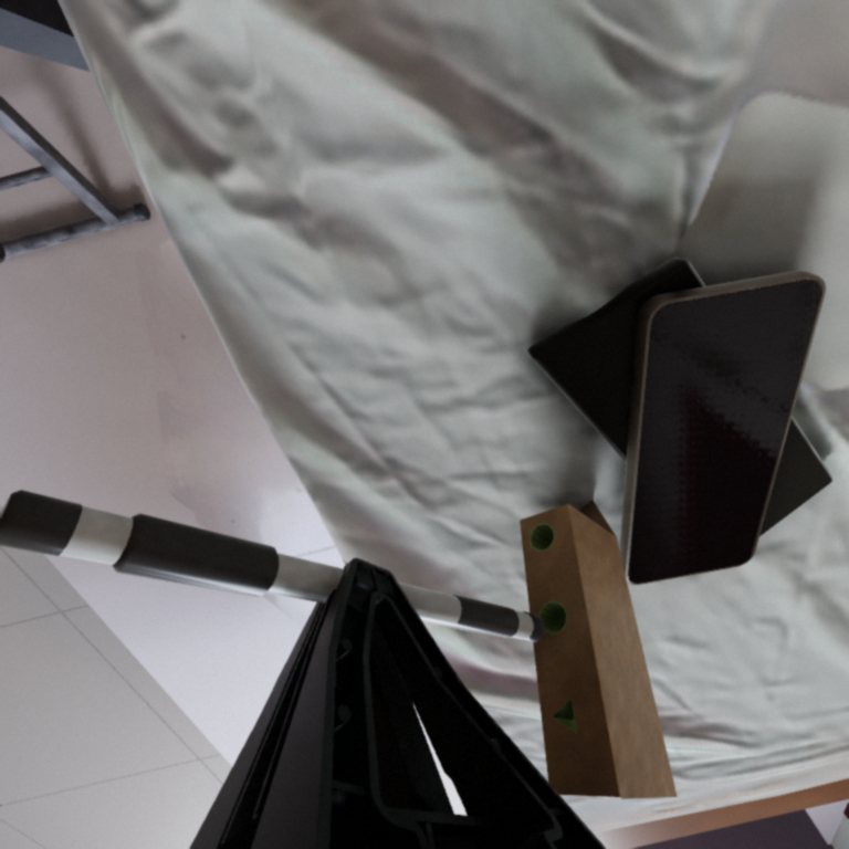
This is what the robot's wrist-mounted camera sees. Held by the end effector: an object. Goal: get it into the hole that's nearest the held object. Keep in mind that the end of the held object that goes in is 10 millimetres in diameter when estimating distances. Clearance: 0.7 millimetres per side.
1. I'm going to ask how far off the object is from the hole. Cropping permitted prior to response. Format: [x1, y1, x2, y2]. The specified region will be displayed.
[490, 570, 620, 700]
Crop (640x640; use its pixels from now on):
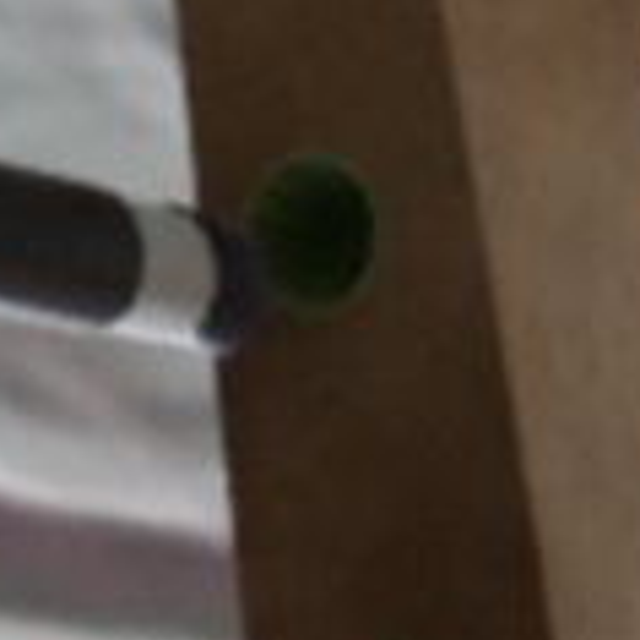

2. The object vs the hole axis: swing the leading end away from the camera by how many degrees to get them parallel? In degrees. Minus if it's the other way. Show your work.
If it were straight, the object would be seen about 33° from end-on
It's seen about 33° from end-on
Its rear end leans 33 - 33 = 0°
So: 0

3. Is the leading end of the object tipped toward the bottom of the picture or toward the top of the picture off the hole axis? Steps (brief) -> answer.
Leading end at (218, 286)
20 mm back along its center line: (60, 252)
If it were straight, that would be at (66, 231)
The difference has a component of 21.8 px toward the bottom of the picture
At about 14.91 px/mm, that's 21.8 / 14.91 = 1.5 mm
Its rear end leans asin(1.5 / 20) = 4° that way, so its leading end points toward the top of the picture
So: Up

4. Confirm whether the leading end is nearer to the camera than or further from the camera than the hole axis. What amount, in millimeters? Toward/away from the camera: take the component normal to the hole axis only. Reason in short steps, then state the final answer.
Leading end at (218, 286), hole at (310, 231)
Gap along the axis ≈ 11.4 mm
Pushed straight in, it lands at (296, 314)
Its miss has a component of 7.6 px nearer to the camera
Scale that way ≈ 11.48 px/mm
Offset = 7.6 / 11.48 = 0.7 mm
So: 0.7 mm nearer

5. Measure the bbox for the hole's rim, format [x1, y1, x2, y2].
[247, 157, 374, 308]

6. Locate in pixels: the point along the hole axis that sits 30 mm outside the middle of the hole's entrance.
(96, 145)

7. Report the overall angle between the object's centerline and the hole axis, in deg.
4
